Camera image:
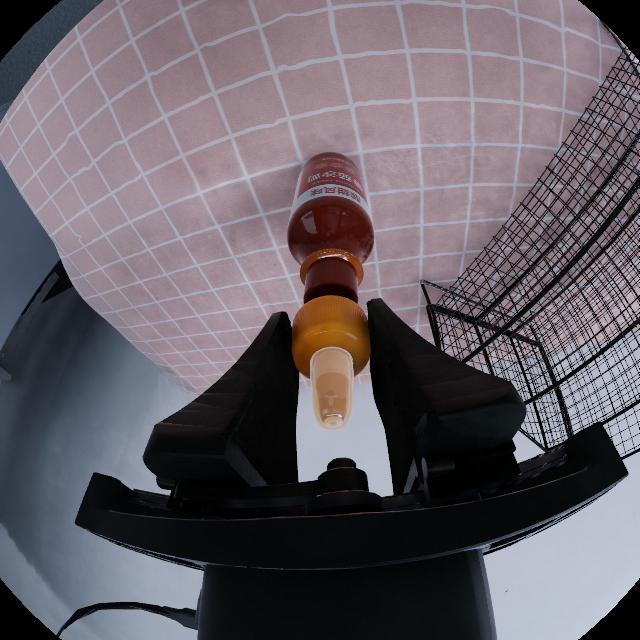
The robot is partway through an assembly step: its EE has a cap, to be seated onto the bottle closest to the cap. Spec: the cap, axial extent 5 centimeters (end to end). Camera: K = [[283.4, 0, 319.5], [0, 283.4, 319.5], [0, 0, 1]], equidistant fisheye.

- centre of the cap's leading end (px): [330, 327]
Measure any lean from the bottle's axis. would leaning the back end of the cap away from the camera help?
yes
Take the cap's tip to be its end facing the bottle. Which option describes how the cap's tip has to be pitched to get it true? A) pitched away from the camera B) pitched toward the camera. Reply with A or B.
B
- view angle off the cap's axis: 36 degrees
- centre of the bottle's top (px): [330, 301]
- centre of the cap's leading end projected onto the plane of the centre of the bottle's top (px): [330, 305]
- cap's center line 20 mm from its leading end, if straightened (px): [330, 368]
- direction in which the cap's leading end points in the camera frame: [-0.01, -0.56, 0.83]
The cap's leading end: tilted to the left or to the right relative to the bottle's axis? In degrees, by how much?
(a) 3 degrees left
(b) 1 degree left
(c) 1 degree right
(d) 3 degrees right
a
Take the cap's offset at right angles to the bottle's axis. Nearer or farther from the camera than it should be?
farther
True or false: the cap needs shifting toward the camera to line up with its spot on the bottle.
True
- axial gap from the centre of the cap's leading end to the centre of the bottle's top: 12.6 mm
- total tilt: 17 degrees
